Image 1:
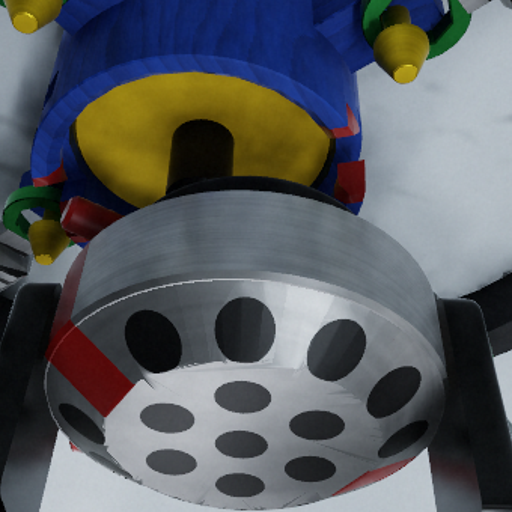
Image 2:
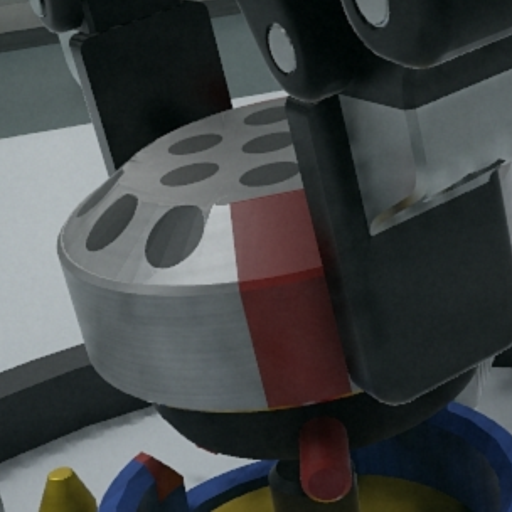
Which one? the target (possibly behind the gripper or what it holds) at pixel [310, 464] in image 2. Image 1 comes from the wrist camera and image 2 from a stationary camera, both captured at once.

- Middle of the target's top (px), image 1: (197, 204)
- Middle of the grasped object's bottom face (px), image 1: (250, 273)
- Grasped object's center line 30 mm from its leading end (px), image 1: (242, 415)
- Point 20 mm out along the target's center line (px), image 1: (190, 296)
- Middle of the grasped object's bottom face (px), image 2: (321, 366)
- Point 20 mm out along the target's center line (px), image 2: (291, 330)
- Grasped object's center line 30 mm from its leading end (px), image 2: (278, 177)
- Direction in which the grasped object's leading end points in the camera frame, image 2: [0.21, 0.92, 0.33]
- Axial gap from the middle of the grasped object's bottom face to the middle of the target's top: 8.3 mm
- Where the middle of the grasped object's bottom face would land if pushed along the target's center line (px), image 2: (328, 417)
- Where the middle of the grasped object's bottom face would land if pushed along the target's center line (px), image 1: (251, 237)
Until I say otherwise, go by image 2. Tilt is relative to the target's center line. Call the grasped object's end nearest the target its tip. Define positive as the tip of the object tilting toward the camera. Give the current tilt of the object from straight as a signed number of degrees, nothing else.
-4
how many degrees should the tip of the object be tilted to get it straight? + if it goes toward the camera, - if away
+4°
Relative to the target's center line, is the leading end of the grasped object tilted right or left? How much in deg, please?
Right, 5°
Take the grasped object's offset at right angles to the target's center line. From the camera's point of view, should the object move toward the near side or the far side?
Toward the near side.
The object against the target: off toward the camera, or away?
away
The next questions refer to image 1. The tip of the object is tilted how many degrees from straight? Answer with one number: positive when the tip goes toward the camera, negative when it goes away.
-6°
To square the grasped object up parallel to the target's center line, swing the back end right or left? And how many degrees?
Right, 1°
